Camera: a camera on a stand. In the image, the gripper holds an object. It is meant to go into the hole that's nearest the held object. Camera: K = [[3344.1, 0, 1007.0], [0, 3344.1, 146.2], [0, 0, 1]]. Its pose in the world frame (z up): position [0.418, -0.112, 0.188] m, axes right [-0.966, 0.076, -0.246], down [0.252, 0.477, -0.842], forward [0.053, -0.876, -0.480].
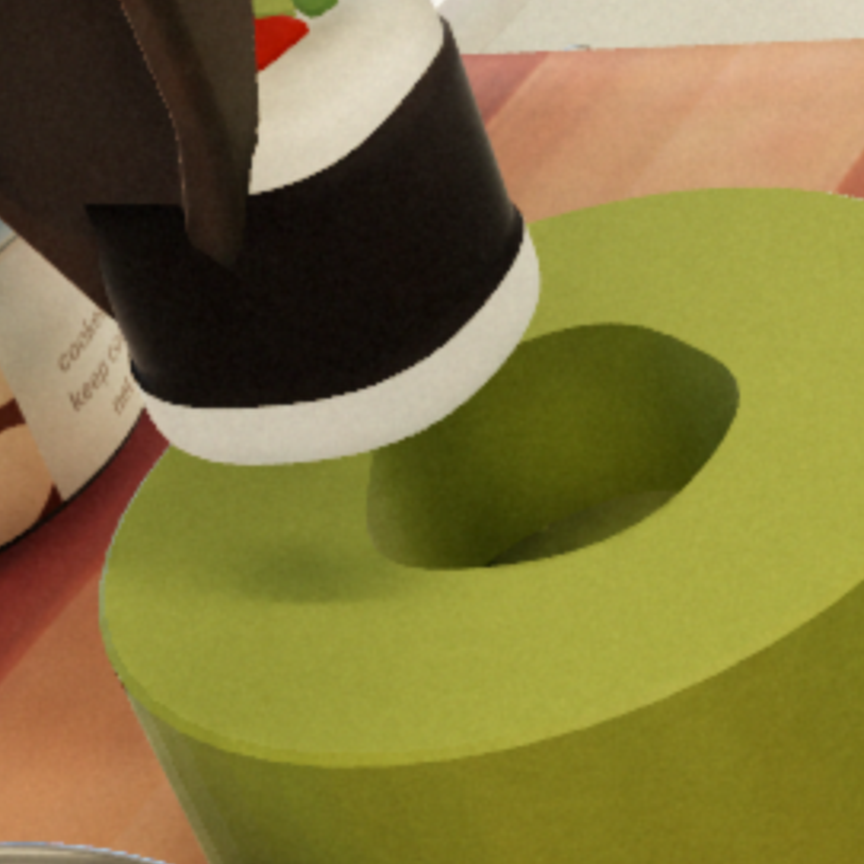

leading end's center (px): [352, 340]
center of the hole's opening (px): [550, 439]
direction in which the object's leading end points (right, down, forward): [0.20, 0.81, 0.55]
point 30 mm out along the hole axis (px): [438, 152]
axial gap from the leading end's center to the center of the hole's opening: 20 mm
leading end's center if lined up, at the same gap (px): [477, 251]
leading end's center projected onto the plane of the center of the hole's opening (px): [431, 531]
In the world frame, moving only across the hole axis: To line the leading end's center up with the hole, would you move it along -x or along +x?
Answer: -x
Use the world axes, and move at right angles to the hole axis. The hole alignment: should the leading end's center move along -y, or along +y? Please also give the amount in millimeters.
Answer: -y, 10 mm
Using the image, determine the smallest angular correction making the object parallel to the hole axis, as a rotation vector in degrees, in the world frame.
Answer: [5, 3, 0]
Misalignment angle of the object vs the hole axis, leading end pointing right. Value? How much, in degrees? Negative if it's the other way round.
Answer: -1
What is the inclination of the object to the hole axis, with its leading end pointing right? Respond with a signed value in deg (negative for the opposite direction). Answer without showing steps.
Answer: -1
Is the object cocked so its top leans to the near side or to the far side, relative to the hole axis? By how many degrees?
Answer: near side, 5°
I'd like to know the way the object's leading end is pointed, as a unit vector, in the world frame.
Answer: [0.05, -0.08, -1.00]
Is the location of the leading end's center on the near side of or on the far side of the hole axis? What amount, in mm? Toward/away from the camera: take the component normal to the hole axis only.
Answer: near side, 7 mm
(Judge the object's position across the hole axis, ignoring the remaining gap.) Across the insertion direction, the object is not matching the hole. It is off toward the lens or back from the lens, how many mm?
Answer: Toward the lens, 7 mm.
